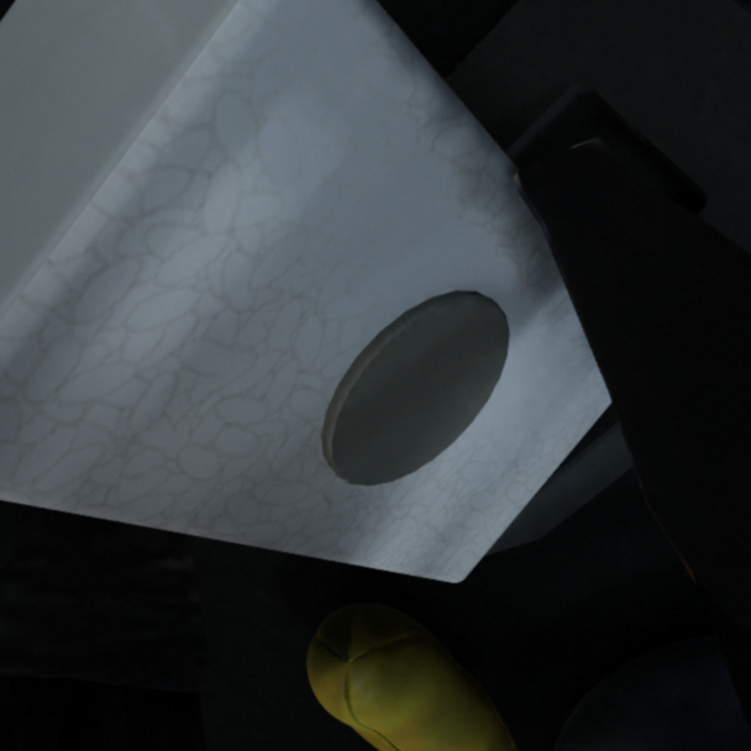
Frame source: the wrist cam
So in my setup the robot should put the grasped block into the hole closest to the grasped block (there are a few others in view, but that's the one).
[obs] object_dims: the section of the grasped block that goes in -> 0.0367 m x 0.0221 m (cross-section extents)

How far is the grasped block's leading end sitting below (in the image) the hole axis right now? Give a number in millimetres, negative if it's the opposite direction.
+21
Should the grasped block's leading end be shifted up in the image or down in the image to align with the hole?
up
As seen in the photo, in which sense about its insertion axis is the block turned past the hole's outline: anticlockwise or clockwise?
anticlockwise
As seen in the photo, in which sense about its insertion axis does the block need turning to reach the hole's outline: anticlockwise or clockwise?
clockwise
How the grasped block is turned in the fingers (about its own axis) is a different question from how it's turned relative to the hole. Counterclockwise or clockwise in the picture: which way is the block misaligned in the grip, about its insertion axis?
counterclockwise
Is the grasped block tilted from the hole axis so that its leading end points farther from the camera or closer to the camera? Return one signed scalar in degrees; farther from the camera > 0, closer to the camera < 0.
-5
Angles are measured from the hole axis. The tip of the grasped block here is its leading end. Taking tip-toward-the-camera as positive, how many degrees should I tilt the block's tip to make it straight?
-5 degrees
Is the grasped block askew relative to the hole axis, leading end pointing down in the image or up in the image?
down
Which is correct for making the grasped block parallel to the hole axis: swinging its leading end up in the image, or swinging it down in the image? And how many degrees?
11° up
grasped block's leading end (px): [494, 408]
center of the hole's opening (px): [528, 243]
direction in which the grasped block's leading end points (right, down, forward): [0.56, 0.35, 0.75]
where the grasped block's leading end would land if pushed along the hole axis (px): [511, 409]
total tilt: 12°
